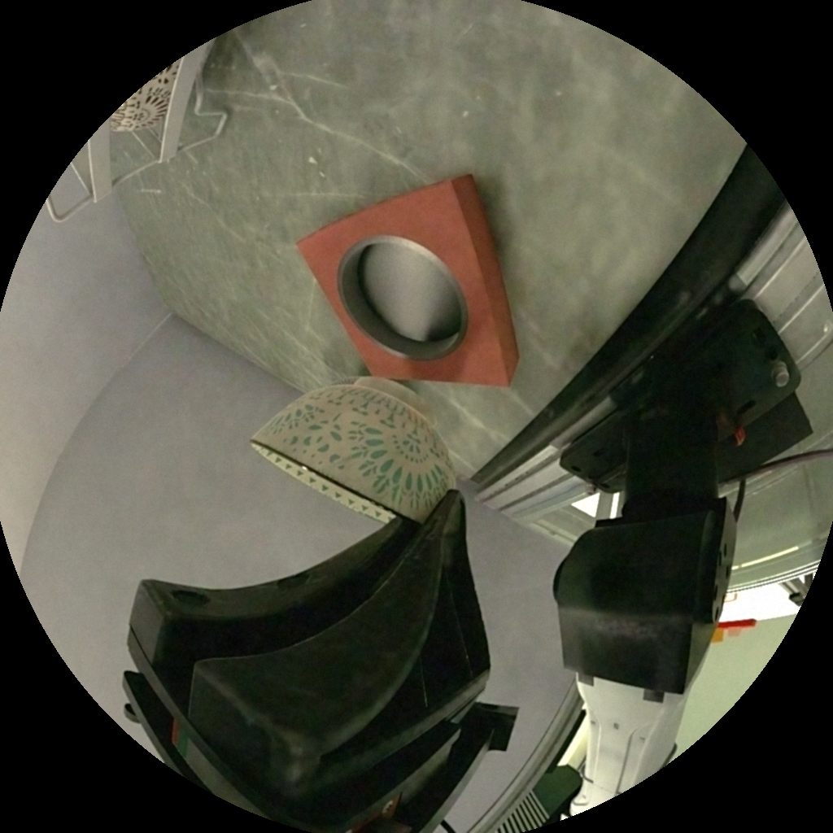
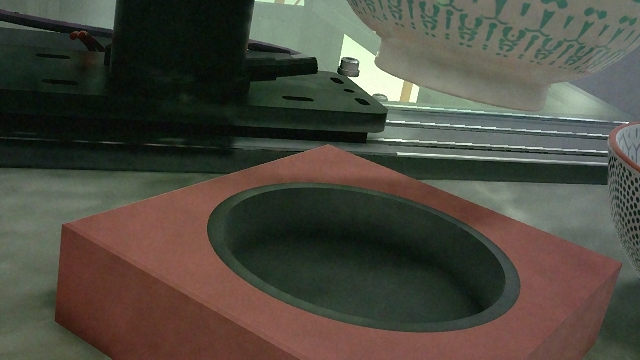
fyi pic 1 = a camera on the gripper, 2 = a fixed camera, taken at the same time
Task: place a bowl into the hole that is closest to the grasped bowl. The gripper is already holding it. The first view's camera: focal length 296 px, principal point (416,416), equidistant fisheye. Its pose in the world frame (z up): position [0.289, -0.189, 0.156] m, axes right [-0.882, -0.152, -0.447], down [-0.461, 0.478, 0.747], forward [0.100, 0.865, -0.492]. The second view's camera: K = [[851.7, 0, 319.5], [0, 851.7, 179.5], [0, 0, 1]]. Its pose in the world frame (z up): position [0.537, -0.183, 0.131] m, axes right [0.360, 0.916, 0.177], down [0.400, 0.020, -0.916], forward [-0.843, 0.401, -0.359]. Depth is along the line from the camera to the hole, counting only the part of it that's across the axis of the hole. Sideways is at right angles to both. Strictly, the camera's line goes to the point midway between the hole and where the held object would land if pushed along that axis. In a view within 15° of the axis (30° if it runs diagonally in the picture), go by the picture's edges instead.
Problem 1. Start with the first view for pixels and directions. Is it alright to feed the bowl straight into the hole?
Not yet. Swing the bowl's back end 6 degrees left and 4 degrees to the near side, pivoting on its leading end. Shift the bowl 35.4 mm left and 24.5 mm to the near side. Then push it straight in.
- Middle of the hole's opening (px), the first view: (396,304)
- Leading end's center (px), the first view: (395,404)
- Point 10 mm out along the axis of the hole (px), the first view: (388,313)
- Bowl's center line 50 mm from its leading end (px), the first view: (355,480)
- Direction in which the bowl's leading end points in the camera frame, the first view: [0.39, -0.82, 0.41]
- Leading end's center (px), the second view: (457,86)
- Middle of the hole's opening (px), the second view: (364,245)
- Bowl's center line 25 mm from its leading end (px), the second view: (481,6)
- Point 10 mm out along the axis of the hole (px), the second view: (371,213)
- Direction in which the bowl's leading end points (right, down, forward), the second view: [-0.24, 0.94, 0.25]
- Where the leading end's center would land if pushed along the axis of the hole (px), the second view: (427,207)
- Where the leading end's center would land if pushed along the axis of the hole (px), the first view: (425,359)
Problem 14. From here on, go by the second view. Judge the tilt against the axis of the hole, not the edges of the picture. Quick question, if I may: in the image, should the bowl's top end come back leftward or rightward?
It should come back 3° leftward.
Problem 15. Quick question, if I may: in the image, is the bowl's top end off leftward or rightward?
It is off 3° rightward.
